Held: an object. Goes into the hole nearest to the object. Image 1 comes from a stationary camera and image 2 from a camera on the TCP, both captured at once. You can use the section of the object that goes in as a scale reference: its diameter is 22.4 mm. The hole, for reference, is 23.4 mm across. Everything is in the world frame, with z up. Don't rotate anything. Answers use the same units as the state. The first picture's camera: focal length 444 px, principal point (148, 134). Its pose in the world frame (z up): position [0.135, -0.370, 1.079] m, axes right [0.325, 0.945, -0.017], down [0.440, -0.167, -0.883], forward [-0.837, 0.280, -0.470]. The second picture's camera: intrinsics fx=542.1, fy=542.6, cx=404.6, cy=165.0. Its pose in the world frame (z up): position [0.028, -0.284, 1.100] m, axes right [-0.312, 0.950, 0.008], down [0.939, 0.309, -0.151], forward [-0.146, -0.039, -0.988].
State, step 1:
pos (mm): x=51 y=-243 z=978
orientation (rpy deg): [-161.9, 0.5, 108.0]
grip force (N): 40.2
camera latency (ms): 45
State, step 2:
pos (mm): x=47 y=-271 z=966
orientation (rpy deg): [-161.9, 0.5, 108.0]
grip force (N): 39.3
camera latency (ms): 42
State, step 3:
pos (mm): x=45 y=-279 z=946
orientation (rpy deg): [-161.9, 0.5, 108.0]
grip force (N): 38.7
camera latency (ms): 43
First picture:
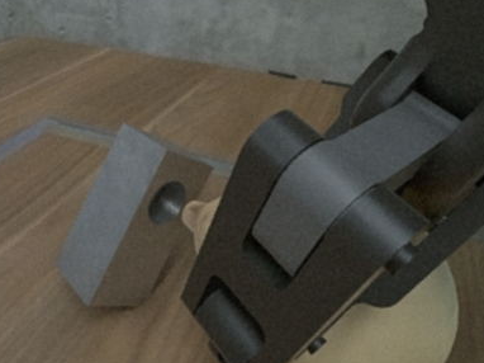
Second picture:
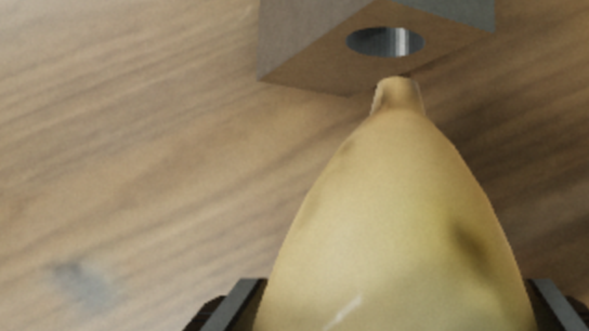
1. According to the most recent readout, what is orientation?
[-161.9, 0.5, 108.0]
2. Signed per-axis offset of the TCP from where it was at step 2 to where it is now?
x=-2 y=-8 z=-20
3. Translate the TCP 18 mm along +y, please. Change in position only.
x=0 y=18 z=0
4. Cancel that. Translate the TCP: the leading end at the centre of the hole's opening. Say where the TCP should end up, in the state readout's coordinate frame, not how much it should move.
x=35 y=-286 z=946
